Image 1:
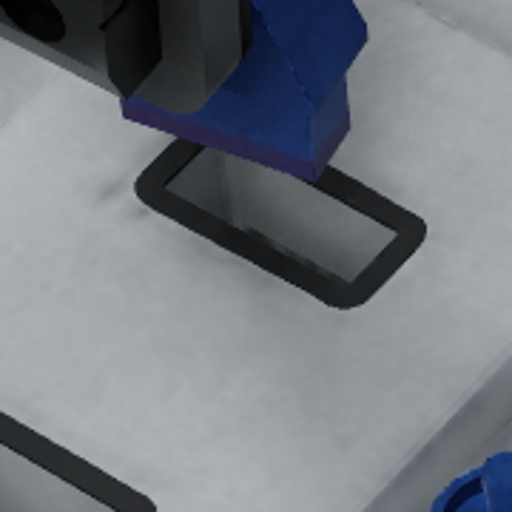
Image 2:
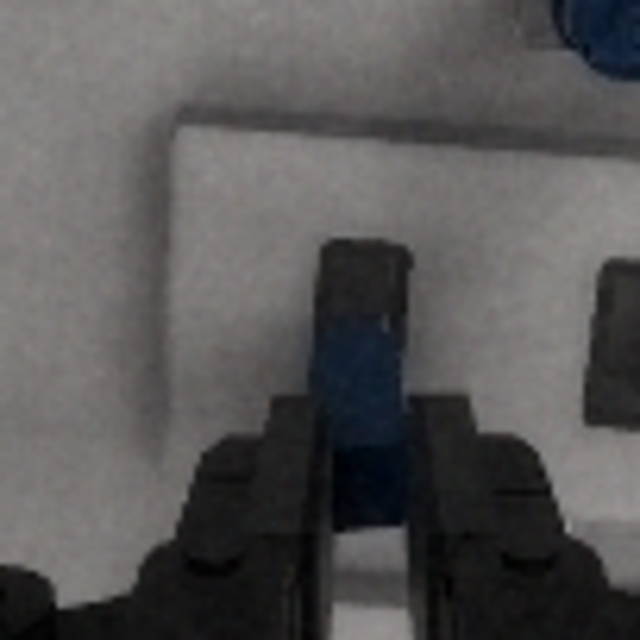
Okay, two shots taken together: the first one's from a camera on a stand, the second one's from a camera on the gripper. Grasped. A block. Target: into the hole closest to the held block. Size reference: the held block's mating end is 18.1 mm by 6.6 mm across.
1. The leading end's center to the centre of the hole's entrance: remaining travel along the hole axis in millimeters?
9.2 mm

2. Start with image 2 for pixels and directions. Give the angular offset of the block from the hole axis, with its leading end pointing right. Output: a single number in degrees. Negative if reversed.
-1

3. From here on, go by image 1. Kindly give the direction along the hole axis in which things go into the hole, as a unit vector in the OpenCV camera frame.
[0.08, 0.66, 0.75]

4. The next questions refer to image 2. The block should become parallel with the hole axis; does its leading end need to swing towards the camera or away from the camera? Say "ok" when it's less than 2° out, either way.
ok

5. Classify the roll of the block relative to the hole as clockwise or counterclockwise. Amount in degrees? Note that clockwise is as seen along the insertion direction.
counterclockwise, 11°

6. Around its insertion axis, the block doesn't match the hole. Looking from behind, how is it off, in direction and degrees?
Counter-clockwise by 11°

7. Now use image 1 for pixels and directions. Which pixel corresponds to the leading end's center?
[236, 123]

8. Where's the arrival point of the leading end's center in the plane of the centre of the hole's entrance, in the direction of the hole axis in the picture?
[245, 196]

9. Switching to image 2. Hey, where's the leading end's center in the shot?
[362, 381]

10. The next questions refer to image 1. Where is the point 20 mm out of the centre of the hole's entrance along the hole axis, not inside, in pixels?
[261, 47]

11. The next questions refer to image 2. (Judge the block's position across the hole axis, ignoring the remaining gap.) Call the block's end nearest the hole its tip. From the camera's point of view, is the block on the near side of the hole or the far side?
The far side.

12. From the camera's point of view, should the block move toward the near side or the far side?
Toward the near side.

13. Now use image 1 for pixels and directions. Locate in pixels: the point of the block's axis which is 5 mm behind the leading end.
[230, 83]

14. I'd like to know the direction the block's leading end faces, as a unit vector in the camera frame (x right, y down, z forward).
[0.09, 0.65, 0.76]

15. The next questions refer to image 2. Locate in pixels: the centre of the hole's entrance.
[359, 329]

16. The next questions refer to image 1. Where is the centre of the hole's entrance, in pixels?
[280, 208]

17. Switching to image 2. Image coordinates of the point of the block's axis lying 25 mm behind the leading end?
[367, 478]

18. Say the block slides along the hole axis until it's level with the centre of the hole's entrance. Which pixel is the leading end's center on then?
[362, 352]

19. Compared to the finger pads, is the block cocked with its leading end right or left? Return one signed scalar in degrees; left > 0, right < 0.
1

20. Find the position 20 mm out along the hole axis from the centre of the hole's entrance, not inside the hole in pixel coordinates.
[359, 394]

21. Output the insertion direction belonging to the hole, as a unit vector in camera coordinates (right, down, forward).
[-0.03, -0.30, 0.95]
